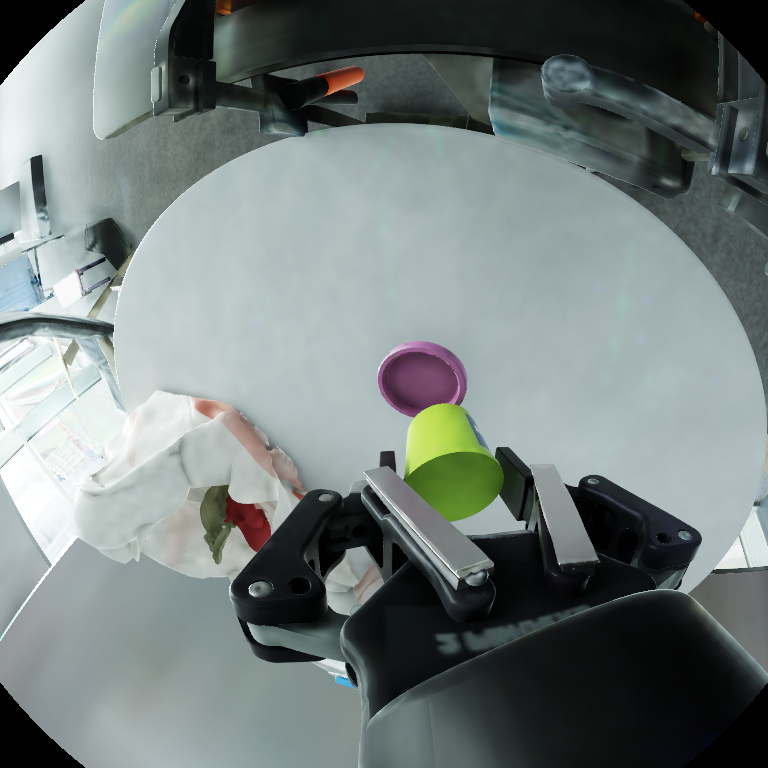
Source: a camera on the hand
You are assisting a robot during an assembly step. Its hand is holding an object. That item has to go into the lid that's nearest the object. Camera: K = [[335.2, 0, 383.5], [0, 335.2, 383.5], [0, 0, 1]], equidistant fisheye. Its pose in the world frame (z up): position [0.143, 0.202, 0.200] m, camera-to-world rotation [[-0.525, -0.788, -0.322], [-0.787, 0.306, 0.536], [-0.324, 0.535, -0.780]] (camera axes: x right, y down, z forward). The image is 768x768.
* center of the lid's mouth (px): [419, 385]
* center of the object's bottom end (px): [441, 430]
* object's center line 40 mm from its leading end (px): [454, 479]
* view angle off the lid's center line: 36.1 deg
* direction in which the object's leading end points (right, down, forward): [-0.01, -0.45, 0.89]
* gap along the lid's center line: 8 mm
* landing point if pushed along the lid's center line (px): [443, 421]
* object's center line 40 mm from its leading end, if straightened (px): [423, 484]

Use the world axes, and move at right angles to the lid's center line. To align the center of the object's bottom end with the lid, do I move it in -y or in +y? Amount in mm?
+y, 1 mm

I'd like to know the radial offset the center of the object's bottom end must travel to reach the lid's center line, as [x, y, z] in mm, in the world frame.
[26.6, 1.1, 0.0]

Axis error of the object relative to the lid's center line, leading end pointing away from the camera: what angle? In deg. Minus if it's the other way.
11.5

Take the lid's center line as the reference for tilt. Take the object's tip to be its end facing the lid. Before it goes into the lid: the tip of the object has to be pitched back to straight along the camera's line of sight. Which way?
Toward the lens

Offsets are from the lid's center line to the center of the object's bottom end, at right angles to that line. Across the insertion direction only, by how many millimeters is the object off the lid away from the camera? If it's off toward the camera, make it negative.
+18 mm

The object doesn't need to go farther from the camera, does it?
No, it doesn't.

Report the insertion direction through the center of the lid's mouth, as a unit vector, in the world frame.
[0.00, 0.00, -1.00]
